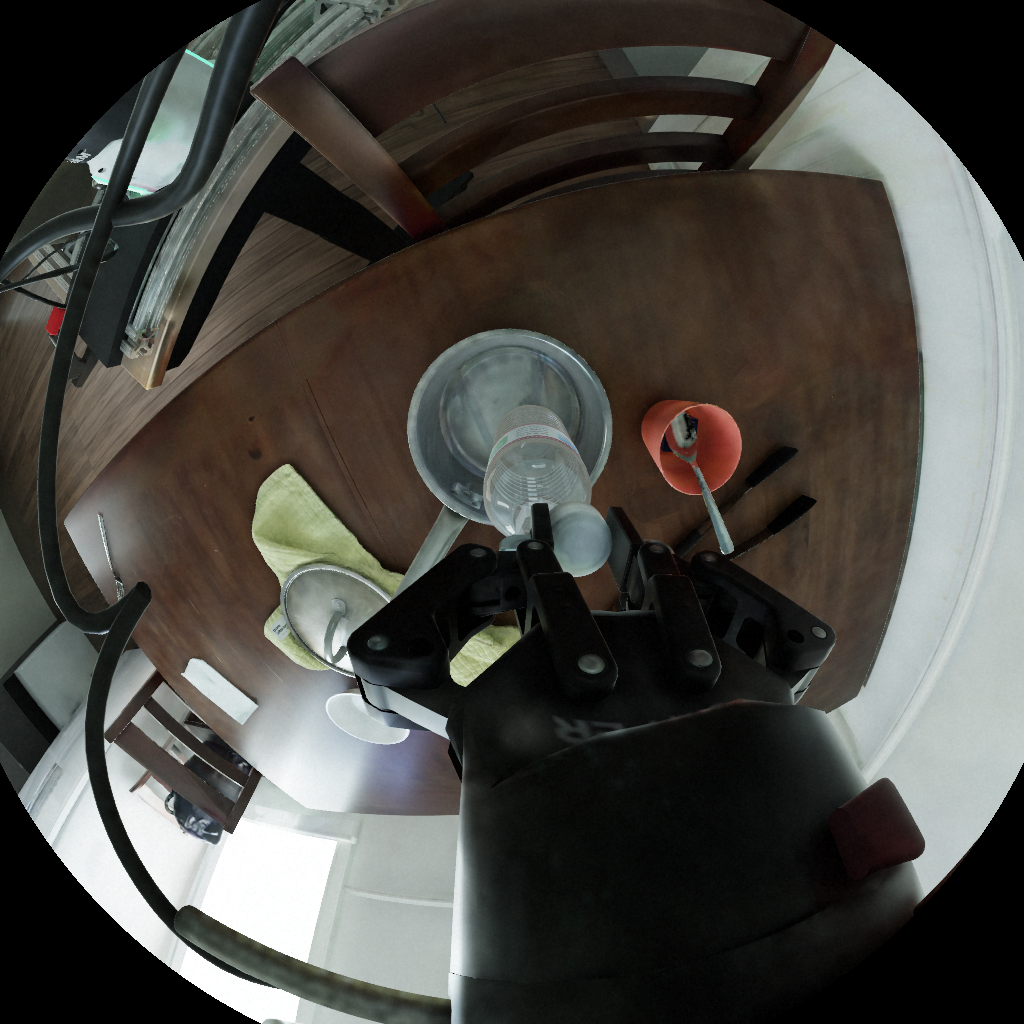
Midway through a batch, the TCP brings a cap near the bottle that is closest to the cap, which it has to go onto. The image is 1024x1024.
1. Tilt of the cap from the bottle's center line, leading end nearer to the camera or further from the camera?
further

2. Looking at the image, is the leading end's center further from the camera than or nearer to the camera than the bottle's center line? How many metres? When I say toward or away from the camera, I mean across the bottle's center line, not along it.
0.0022 m nearer

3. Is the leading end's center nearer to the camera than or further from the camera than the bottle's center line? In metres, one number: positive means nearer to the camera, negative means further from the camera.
0.0022

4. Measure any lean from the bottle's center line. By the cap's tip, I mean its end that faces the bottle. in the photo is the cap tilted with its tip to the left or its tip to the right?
left

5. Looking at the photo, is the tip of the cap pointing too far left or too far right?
It's pointing too far left.
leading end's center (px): (572, 532)
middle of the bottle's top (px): (541, 532)
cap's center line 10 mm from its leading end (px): (576, 540)
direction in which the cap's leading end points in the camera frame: [-0.01, -0.29, 0.96]
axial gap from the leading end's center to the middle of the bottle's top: 0.0094 m
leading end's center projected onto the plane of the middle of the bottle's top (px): (570, 523)
